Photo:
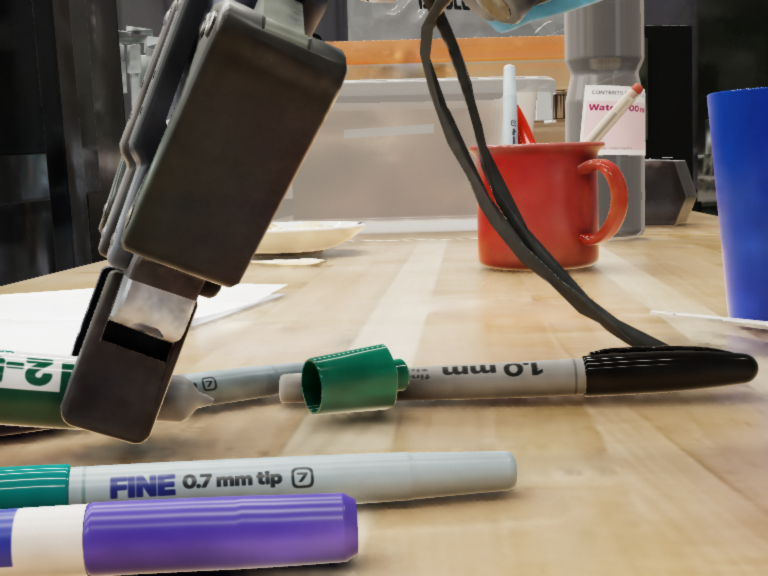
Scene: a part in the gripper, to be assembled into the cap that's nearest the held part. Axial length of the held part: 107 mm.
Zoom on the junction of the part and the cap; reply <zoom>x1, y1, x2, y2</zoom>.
<zoom>110, 280, 390, 560</zoom>
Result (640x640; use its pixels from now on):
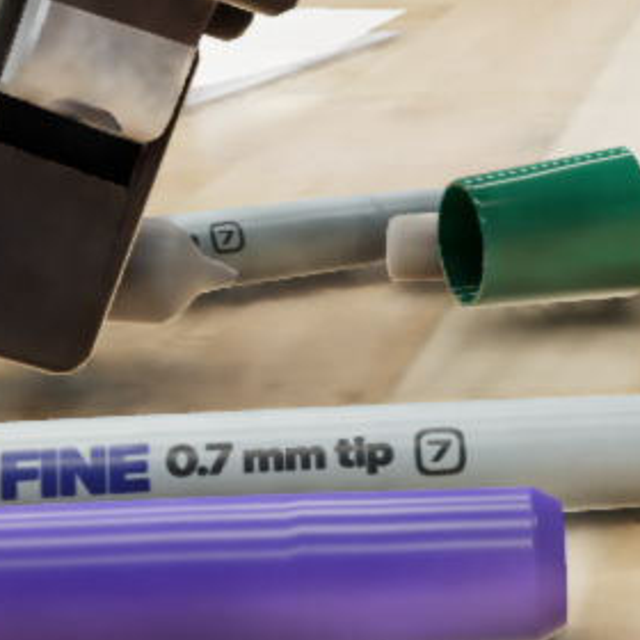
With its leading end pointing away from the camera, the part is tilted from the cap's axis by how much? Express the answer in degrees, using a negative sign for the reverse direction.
-6
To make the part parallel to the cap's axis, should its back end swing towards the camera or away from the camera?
Towards
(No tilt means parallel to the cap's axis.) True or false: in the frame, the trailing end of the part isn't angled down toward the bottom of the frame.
True
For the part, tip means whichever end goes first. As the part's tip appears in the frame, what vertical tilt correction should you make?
Tip tilted up
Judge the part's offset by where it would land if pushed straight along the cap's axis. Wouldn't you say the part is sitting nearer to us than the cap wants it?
Yes
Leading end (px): [236, 276]
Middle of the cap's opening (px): [461, 243]
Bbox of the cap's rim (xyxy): [439, 185, 484, 302]
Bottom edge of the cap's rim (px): [467, 302]
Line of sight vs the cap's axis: 69 degrees
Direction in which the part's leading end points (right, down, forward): [0.94, 0.12, 0.31]
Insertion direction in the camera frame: [0.90, -0.06, 0.43]
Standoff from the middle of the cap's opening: 29 mm
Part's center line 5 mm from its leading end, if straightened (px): [193, 281]
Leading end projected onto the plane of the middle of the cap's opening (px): [476, 249]
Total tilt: 13 degrees
